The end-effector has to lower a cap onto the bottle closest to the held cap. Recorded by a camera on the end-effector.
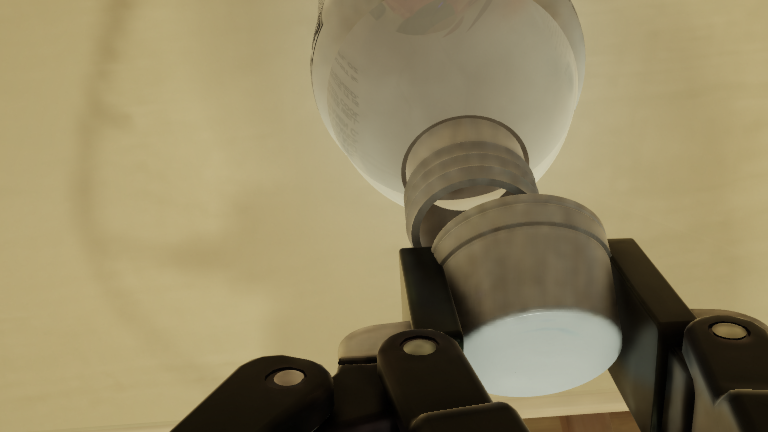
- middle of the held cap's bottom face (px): (517, 249)
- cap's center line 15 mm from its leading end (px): (529, 317)
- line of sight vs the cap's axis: 54°
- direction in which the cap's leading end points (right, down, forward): [-0.05, -0.77, 0.63]
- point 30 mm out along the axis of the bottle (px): (496, 344)
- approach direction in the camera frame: [-0.03, -0.60, 0.80]
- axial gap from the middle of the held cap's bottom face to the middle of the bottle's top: 5.1 mm
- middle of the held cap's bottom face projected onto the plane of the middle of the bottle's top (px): (513, 233)
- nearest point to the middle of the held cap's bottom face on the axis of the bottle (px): (479, 248)
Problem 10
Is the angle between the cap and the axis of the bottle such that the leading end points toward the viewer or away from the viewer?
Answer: toward
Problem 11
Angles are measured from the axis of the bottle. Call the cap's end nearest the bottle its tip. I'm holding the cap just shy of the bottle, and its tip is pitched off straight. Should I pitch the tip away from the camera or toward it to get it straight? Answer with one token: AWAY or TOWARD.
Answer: AWAY
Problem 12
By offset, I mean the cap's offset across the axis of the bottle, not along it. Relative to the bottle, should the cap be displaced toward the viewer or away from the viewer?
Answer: Toward the viewer
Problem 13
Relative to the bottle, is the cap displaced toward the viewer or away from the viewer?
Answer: Away from the viewer
